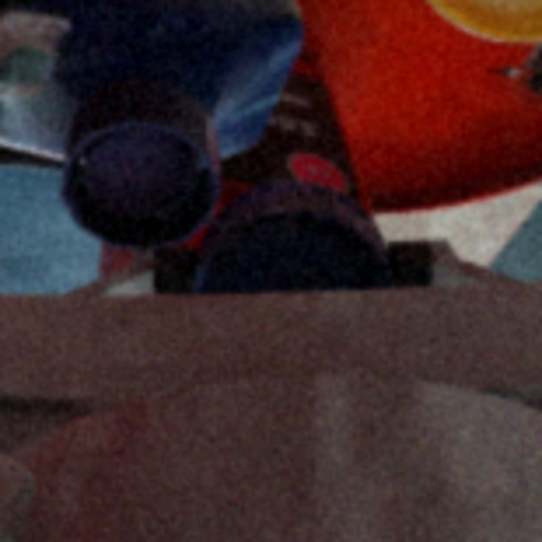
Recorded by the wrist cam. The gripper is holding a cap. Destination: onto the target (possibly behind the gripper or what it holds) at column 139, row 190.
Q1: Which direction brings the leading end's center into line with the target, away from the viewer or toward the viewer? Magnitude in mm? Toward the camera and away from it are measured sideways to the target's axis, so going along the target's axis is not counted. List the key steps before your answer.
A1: Leading end at (292, 274), target at (139, 190)
Gap along the axis ≈ 21.8 mm
Pushed straight on, it lands at (283, 220)
Its miss has a component of 38.4 px away from the viewer
Scale that way ≈ 2.96 px/mm
Offset = 38.4 / 2.96 = 13.0 mm
So: 13.0 mm toward
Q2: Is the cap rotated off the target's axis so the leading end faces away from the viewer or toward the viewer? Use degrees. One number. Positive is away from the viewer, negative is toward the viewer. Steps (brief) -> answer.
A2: Leading end at (292, 274)
10 mm back along its center line: (293, 287)
If it were straight, that would be at (298, 302)
The difference has a component of 12.4 px toward the viewer
At about 2.95 px/mm, that's 12.4 / 2.95 = 4.2 mm
Its tail end leans asin(4.2 / 10) = 25° that way, so its leading end points away from the viewer
So: 25
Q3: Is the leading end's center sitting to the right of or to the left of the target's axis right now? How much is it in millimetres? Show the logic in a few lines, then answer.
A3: Leading end at (292, 274), target at (139, 190)
Gap along the axis ≈ 21.8 mm
Pushed straight on, it lands at (283, 220)
Its miss has a component of 141.7 px to the right
Scale that way ≈ 3.76 px/mm
Offset = 141.7 / 3.76 = 37.7 mm
So: 37.7 mm right
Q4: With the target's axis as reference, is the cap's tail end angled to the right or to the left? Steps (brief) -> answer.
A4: Leading end at (292, 274)
10 mm back along its center line: (293, 287)
If it were straight, that would be at (298, 302)
The difference has a component of 4.3 px to the left
At about 4.15 px/mm, that's 4.3 / 4.15 = 1.0 mm
Its tail end leans asin(1.0 / 10) = 6° that way, so its leading end points to the right
So: left
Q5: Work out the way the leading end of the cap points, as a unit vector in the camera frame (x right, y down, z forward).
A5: [-0.01, -0.16, 0.99]
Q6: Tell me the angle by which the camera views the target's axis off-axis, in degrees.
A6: 37
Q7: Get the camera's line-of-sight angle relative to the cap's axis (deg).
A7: 18
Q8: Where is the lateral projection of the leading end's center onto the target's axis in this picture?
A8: (136, 245)
